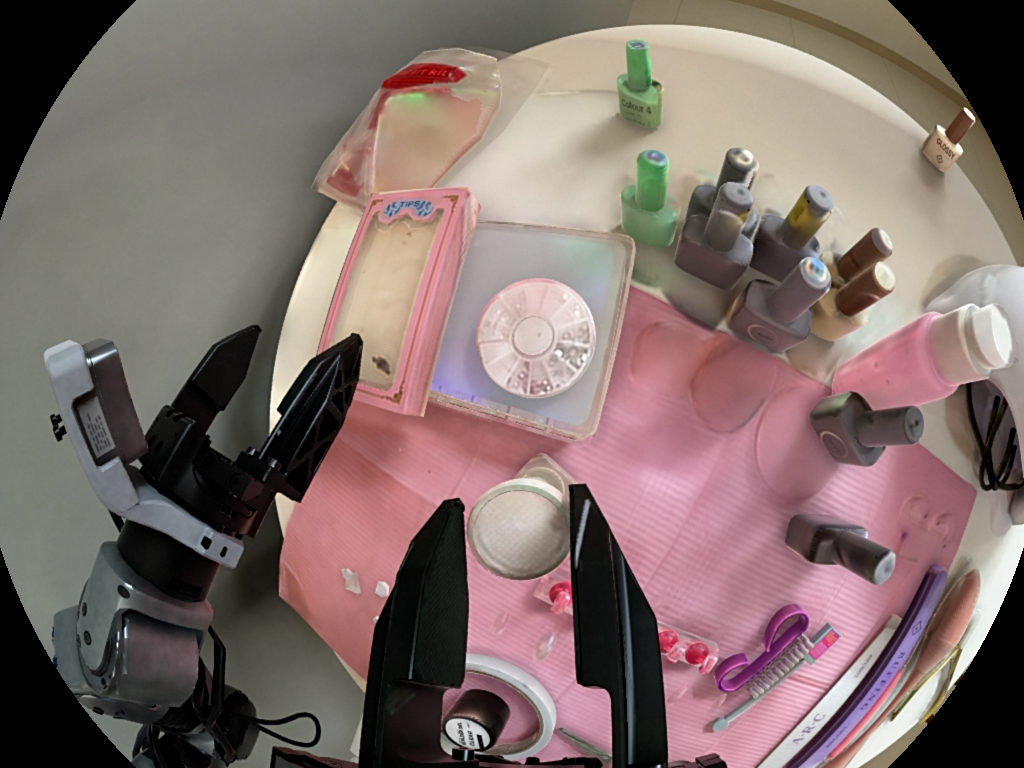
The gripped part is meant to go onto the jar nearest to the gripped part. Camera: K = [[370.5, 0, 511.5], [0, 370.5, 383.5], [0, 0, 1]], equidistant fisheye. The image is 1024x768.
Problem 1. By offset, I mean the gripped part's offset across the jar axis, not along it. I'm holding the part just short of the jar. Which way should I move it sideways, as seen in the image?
Left.
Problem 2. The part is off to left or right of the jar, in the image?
Right
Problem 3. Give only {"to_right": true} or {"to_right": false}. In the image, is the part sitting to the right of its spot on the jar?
{"to_right": true}
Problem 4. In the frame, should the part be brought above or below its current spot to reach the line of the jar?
Below
